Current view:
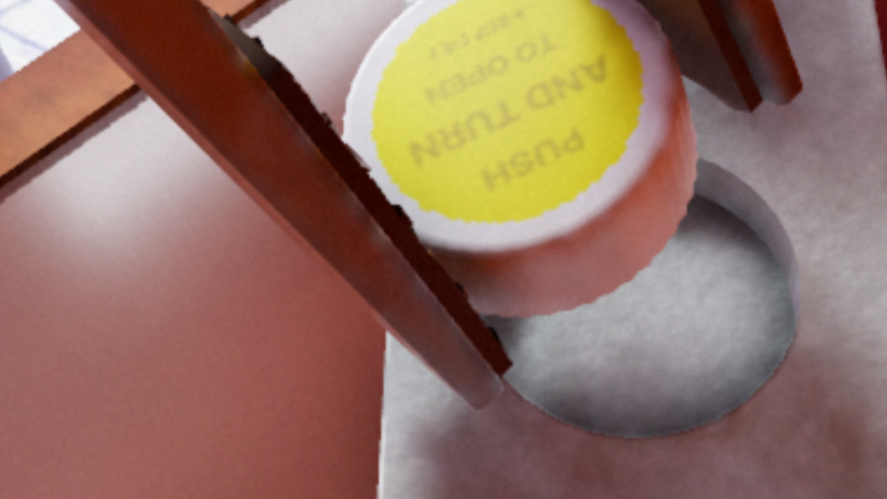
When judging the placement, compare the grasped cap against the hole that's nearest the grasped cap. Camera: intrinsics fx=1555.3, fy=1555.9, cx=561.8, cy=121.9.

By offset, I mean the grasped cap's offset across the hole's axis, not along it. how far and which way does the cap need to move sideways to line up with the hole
11.0 mm right

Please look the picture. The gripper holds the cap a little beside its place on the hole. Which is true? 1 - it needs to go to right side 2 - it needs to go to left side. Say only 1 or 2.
1

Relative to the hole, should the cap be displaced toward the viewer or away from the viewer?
Toward the viewer

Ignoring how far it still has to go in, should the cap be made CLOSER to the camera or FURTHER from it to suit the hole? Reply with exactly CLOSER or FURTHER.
CLOSER

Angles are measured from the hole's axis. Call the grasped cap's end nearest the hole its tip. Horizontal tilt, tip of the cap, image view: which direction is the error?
Right

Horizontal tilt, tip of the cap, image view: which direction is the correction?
Left

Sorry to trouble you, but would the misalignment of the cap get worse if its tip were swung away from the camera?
Yes

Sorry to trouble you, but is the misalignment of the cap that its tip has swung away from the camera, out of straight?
Yes

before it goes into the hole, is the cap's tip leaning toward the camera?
no
